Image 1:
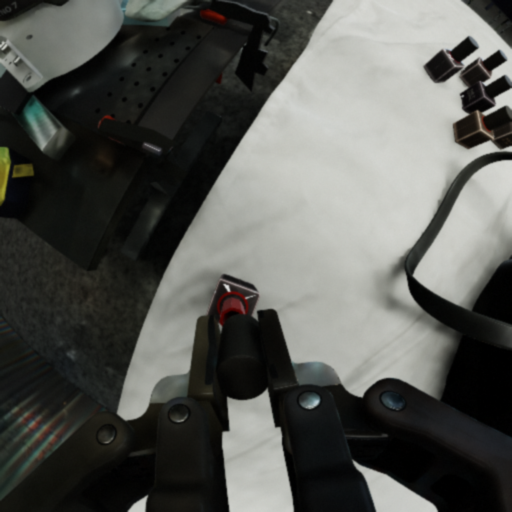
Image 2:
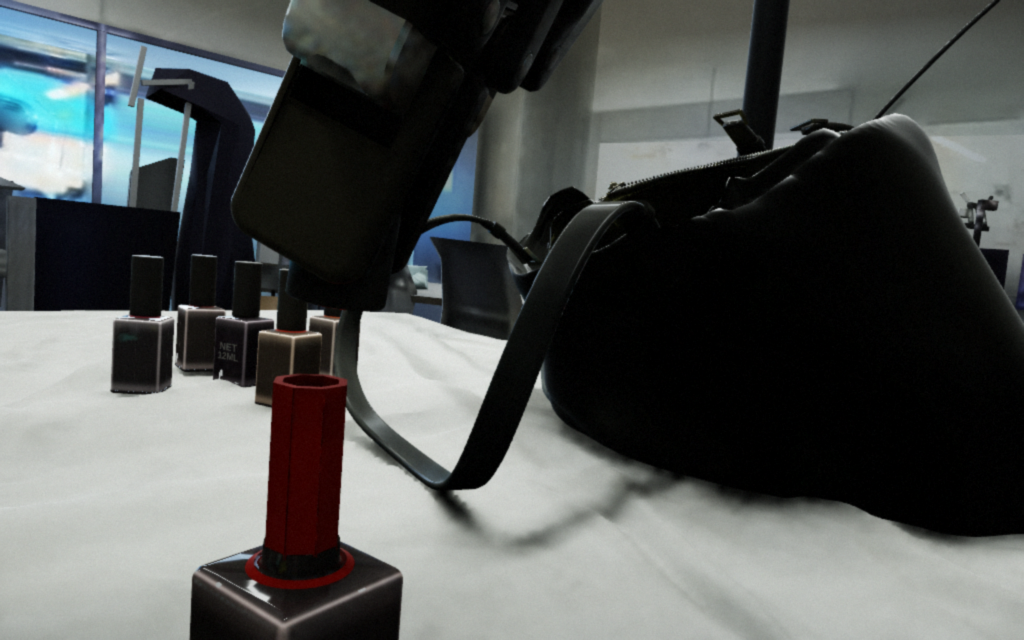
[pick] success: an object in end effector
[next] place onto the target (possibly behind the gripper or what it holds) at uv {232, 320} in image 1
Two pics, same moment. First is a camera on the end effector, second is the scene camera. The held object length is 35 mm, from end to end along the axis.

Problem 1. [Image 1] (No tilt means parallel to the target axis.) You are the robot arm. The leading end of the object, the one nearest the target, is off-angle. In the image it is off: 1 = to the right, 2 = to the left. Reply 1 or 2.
1

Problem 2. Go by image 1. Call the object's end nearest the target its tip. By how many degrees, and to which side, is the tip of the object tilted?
3° to the right

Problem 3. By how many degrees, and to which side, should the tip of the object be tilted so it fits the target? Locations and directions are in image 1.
3° to the left

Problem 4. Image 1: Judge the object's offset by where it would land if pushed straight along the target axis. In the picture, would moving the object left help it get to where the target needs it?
Yes

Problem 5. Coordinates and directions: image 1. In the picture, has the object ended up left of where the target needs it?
No

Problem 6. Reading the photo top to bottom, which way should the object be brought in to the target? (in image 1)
Toward the top

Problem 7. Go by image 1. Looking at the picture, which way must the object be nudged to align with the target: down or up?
Up

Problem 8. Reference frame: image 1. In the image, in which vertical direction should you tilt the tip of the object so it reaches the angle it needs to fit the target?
Down
